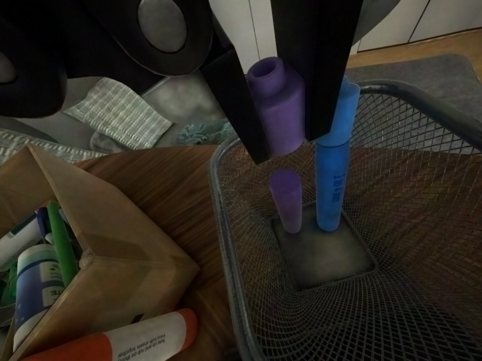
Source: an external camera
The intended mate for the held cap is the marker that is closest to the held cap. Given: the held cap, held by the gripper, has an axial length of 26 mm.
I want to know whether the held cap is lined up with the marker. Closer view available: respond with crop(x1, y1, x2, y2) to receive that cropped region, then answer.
crop(160, 20, 390, 250)
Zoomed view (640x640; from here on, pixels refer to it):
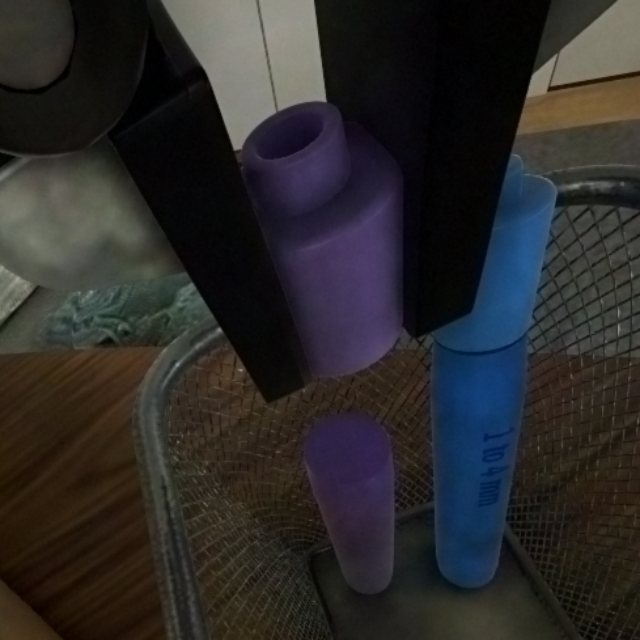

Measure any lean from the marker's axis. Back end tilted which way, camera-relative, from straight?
Toward the camera.

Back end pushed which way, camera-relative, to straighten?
Away from the camera.

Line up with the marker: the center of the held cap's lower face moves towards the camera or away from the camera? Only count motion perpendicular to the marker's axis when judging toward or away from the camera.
towards

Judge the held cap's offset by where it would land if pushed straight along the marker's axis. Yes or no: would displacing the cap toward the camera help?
Yes

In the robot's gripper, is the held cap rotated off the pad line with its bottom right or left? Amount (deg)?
right, 1°

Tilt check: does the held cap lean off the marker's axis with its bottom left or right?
right

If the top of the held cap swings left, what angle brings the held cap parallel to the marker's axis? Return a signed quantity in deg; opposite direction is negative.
-5
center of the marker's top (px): [345, 446]
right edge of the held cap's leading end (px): [402, 314]
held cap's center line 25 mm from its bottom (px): [292, 142]
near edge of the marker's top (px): [350, 485]
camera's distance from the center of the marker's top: 8.4 cm
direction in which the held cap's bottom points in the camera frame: [0.37, 0.43, 0.82]

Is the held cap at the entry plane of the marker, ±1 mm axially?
no
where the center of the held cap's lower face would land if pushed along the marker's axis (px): [350, 437]
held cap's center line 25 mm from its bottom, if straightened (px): [317, 126]
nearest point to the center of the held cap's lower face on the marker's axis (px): [332, 342]
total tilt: 6°
